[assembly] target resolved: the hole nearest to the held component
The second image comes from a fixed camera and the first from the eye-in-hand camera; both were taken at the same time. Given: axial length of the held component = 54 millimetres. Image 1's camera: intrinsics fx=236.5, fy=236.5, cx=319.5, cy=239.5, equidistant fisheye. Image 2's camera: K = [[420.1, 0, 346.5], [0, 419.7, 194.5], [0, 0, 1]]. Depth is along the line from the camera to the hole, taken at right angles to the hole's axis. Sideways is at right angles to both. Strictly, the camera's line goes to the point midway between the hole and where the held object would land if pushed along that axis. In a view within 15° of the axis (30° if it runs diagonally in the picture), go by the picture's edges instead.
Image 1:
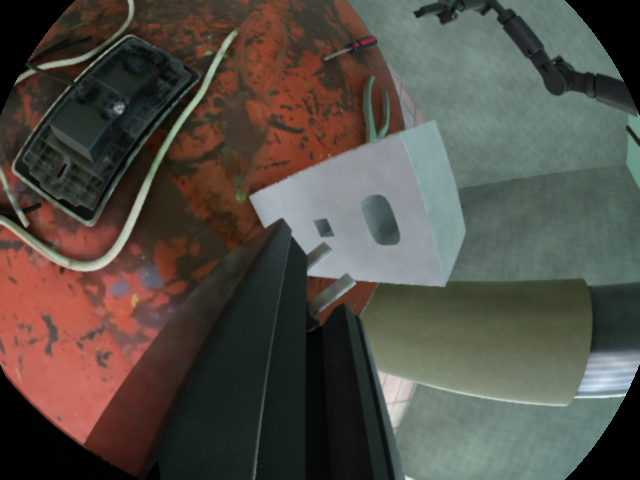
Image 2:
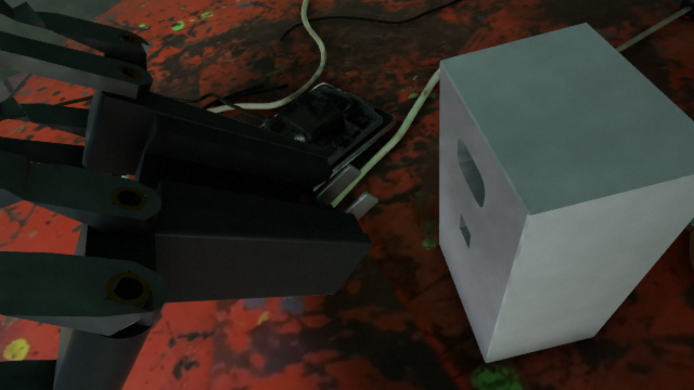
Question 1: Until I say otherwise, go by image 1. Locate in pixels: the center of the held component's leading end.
(340, 262)
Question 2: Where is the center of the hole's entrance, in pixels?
(380, 221)
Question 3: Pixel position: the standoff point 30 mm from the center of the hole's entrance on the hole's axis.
(336, 263)
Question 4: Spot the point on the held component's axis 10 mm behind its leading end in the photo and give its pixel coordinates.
(313, 283)
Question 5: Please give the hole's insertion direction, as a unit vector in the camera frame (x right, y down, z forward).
[0.63, -0.50, 0.59]
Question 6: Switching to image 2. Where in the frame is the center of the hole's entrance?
(470, 172)
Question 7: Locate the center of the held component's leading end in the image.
(364, 181)
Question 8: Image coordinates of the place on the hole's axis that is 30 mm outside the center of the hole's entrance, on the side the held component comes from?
(376, 196)
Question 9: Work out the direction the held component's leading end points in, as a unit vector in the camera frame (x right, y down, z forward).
[0.70, -0.66, -0.29]
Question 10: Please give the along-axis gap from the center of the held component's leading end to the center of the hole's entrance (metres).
0.0329 m
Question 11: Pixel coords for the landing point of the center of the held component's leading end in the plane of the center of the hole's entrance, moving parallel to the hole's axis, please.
(468, 155)
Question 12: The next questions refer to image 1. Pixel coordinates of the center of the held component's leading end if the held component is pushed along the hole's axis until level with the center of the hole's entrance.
(389, 214)
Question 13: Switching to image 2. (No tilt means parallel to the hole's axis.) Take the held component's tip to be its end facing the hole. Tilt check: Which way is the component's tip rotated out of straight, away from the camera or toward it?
The tip is rotated 17.8° toward the camera.
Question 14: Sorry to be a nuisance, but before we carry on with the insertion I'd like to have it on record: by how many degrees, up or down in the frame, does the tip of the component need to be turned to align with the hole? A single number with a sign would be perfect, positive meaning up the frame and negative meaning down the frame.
-27.8°
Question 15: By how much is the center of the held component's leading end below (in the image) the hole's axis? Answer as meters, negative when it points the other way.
-0.0053
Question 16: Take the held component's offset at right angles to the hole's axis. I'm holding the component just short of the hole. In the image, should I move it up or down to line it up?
down
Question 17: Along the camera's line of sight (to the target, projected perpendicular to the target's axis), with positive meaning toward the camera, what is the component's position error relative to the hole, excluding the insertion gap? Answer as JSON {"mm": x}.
{"mm": 2.5}
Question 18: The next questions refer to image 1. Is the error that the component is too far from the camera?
No
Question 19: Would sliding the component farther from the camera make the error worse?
No
